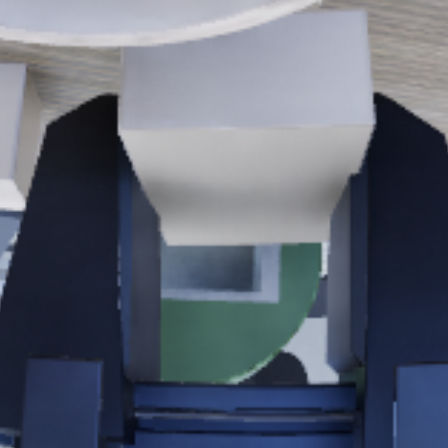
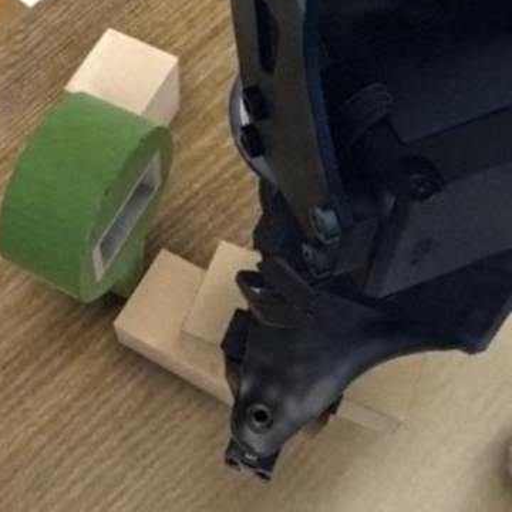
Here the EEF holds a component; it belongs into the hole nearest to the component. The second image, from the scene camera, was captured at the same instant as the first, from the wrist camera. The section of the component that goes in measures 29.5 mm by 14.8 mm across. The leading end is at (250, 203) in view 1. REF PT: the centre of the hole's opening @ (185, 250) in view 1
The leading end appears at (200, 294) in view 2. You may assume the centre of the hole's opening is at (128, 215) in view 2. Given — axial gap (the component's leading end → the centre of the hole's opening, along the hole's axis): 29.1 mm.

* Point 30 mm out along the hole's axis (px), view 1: (187, 214)
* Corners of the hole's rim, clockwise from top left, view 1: (111, 207), (262, 213), (261, 292), (106, 285)
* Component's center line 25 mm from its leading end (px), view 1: (248, 160)
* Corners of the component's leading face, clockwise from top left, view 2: (220, 238), (219, 260), (180, 349), (179, 330)
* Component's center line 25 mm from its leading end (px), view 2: (286, 328)
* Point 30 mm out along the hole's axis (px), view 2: (221, 260)
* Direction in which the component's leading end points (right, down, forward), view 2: [-0.89, -0.33, 0.32]
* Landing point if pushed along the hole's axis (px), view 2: (109, 249)
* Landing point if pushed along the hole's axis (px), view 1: (240, 239)

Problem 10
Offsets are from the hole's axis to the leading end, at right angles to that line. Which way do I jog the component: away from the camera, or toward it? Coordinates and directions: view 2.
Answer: away

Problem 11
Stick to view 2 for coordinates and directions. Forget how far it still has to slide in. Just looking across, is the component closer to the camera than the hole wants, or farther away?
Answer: closer

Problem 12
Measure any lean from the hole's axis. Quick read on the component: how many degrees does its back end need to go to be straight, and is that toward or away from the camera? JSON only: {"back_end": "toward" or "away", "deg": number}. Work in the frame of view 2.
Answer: {"back_end": "toward", "deg": 2}

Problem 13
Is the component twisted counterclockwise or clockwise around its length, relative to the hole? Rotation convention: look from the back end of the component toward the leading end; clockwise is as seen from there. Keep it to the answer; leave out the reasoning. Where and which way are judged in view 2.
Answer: Counterclockwise

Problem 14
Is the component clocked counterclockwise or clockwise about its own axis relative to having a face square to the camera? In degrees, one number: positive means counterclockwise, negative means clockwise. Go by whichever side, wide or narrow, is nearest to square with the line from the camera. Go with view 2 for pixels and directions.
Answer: -21

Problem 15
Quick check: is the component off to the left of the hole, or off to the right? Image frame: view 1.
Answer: It's off to the right.

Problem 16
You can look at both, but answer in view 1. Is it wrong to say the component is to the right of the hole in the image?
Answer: No
